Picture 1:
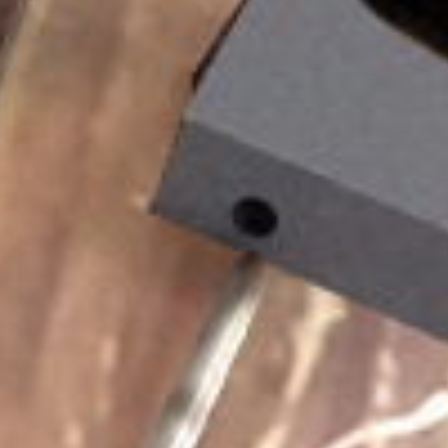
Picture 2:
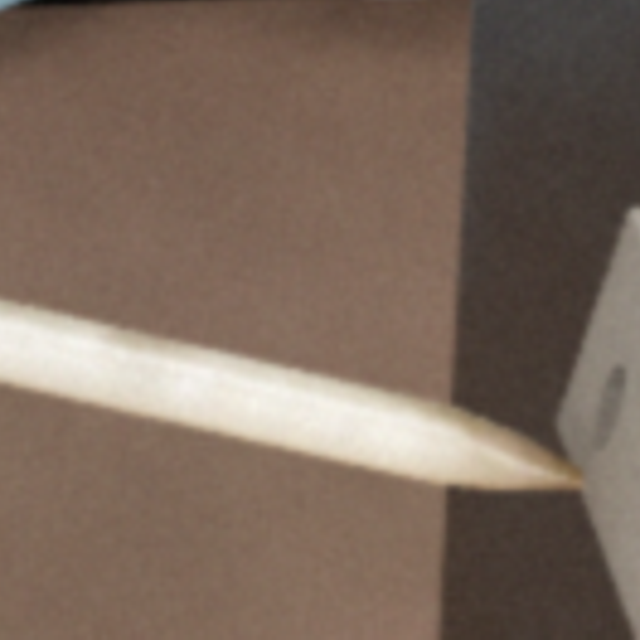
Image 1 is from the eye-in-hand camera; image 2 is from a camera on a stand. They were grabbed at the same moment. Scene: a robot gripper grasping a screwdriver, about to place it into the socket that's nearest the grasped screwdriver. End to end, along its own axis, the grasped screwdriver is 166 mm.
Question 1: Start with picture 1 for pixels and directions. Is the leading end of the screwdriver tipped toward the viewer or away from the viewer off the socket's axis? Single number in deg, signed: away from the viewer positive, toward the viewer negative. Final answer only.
-1

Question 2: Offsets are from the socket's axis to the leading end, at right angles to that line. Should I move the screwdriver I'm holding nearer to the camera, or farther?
I should move it nearer.

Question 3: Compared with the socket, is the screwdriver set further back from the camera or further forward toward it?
Further back

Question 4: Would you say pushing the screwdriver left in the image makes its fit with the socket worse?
No

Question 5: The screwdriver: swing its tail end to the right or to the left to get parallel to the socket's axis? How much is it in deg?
0°
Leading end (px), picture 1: (258, 254)
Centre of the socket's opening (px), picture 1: (254, 217)
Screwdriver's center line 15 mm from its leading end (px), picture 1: (219, 335)
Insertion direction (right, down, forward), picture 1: [0.34, -0.60, 0.72]
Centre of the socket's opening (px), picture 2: (609, 407)
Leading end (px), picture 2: (581, 477)
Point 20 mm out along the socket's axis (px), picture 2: (308, 332)
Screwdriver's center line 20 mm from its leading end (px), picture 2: (276, 405)
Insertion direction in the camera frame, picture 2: [0.92, 0.28, 0.27]
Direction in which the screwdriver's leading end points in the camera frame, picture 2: [0.93, 0.27, 0.26]
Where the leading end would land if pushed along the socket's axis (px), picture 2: (593, 480)
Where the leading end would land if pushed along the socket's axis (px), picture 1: (260, 249)
